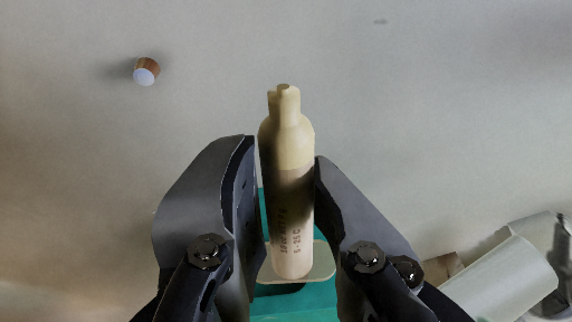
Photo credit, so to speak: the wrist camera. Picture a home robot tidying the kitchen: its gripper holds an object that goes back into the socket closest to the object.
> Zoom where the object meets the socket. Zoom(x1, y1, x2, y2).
zoom(70, 2, 390, 322)
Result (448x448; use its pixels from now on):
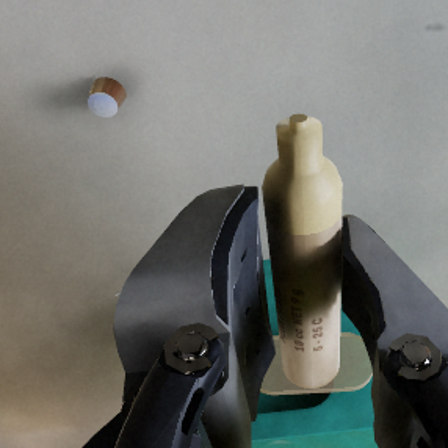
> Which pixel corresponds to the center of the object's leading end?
(311, 364)
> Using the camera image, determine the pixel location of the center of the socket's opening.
(270, 378)
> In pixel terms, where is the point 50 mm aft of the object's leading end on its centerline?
(305, 251)
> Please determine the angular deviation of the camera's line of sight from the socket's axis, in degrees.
31 degrees
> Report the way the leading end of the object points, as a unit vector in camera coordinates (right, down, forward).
[0.04, 0.76, 0.65]
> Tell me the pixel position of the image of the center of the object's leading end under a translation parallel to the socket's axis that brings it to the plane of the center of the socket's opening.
(313, 372)
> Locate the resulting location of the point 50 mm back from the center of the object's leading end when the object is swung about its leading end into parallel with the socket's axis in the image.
(281, 261)
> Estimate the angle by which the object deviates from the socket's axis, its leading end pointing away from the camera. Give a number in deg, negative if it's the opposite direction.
-1
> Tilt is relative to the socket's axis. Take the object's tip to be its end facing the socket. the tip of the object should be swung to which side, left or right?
right
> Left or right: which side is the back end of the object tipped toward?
Right
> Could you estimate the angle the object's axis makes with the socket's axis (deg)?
8 degrees
